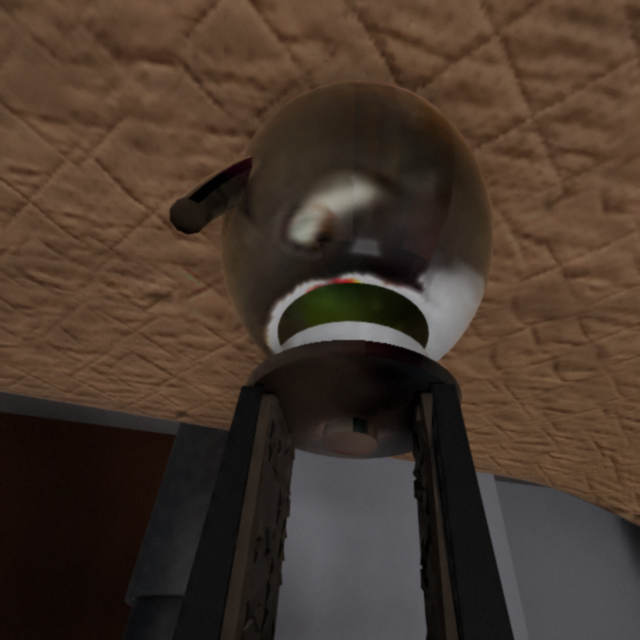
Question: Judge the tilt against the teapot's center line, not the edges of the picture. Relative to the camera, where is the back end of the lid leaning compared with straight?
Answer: Away from the camera
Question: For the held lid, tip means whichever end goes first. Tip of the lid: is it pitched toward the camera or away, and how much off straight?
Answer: Toward, 3°
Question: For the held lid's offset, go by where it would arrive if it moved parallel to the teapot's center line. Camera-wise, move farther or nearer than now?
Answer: Farther
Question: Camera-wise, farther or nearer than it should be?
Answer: Nearer
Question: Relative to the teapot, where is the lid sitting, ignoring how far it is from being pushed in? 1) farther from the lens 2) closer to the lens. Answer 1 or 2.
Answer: 2
